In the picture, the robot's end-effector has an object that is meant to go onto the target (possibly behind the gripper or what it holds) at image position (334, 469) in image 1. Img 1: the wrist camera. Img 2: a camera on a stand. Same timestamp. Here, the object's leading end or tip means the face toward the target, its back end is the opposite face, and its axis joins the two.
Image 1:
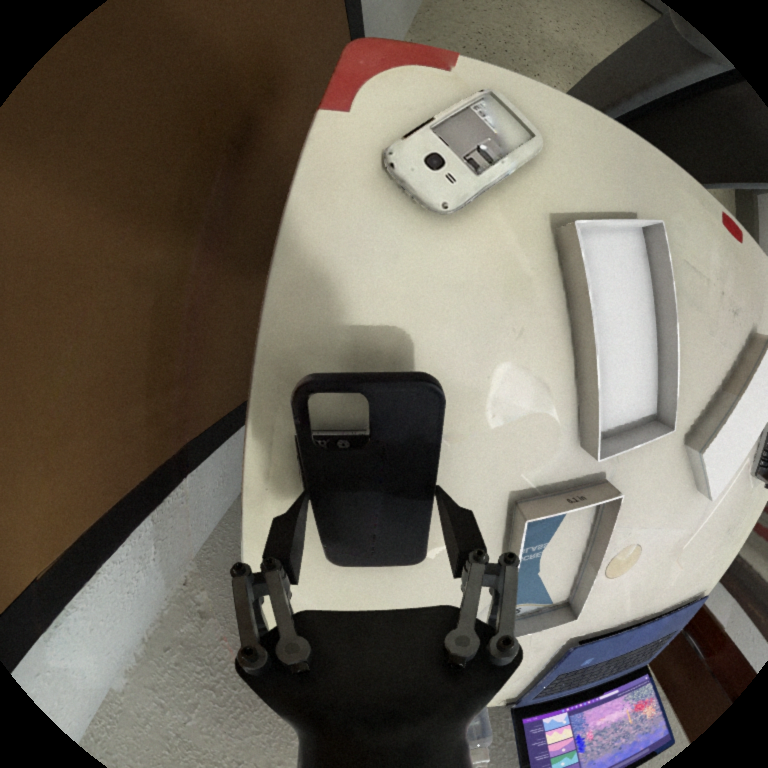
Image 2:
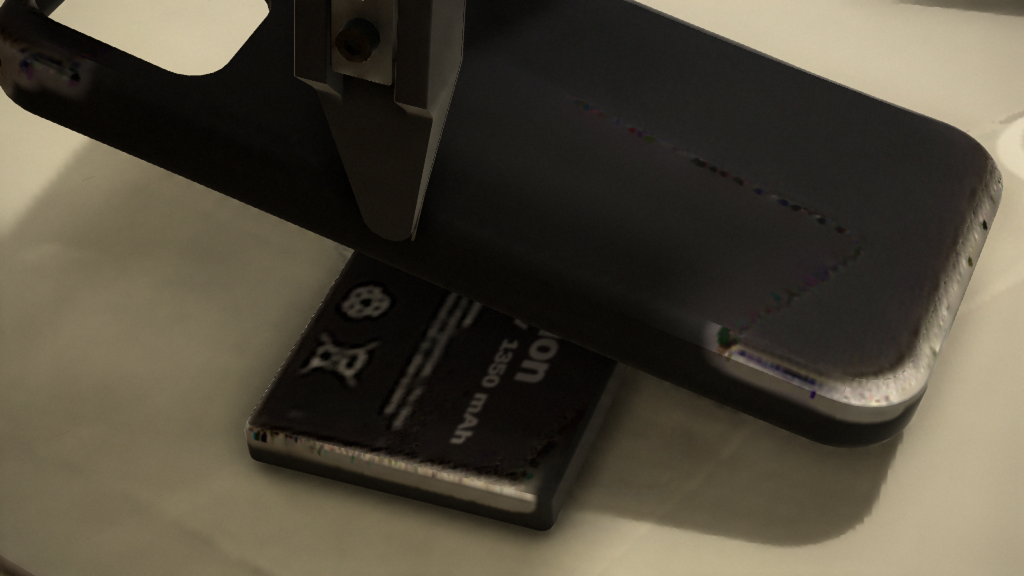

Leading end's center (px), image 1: [372, 487]
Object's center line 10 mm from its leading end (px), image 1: [372, 499]
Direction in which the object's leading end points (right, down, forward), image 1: [-0.04, -0.48, 0.88]
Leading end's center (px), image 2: [499, 146]
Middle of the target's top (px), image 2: [450, 354]
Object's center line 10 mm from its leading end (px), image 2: [510, 101]
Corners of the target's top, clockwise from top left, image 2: [365, 224], [654, 283], [548, 503], [235, 428]
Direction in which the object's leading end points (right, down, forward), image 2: [-0.19, 0.69, 0.69]
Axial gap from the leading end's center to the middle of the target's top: 22.9 mm
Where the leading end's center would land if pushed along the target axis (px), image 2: [508, 250]
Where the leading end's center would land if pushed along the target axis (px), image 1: [374, 469]

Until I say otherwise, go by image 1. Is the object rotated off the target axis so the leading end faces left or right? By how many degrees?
Left, 7°

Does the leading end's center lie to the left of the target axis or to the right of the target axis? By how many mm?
Right, 26.1 mm

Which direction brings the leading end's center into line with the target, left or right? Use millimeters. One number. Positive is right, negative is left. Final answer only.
-26.1

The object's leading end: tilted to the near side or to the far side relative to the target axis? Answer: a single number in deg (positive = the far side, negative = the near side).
-14

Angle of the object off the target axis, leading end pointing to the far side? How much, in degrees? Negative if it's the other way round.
-14

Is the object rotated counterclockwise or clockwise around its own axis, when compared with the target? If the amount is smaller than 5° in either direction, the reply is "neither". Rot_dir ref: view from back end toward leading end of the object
neither

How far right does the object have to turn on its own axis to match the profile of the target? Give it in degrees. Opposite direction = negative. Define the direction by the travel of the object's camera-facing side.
0

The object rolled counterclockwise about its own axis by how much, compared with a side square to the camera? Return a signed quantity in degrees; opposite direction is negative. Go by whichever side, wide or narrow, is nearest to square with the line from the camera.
+2

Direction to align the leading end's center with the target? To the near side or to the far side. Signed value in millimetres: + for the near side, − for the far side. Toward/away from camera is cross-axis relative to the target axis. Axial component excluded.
-6.5

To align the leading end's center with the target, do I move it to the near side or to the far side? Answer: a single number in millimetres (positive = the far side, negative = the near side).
+6.5

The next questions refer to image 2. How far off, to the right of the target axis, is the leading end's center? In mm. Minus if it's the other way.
+11.5

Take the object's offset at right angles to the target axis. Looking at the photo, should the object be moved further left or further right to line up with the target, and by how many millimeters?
Further left, 11.5 mm

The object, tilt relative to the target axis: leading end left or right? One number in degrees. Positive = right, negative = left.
-15

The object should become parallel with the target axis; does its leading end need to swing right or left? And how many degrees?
Right, 15°
